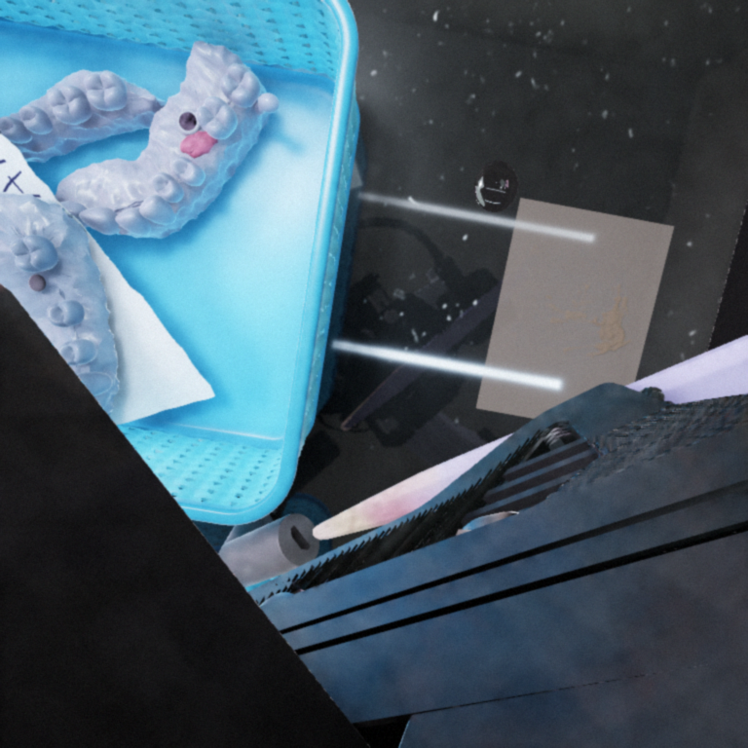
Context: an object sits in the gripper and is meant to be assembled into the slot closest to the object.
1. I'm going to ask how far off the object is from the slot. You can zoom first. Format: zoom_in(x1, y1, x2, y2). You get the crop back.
zoom_in(250, 450, 410, 610)
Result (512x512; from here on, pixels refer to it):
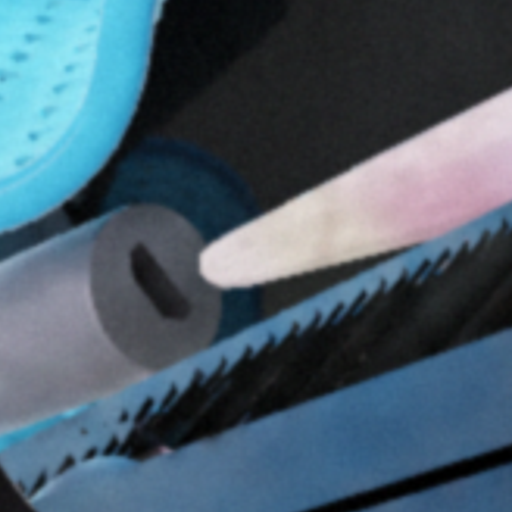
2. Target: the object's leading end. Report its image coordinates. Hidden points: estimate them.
[206, 273]
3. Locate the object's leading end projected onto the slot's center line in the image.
[228, 257]
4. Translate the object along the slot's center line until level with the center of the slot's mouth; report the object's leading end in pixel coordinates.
[134, 302]
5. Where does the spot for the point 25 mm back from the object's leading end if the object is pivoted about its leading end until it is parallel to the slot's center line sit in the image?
[425, 186]
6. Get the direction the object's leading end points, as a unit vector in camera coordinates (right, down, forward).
[-0.68, 0.41, 0.61]
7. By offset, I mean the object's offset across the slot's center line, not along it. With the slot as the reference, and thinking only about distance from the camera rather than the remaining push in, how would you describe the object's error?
Closer to the camera than the target
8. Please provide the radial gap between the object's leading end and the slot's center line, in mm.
3 mm
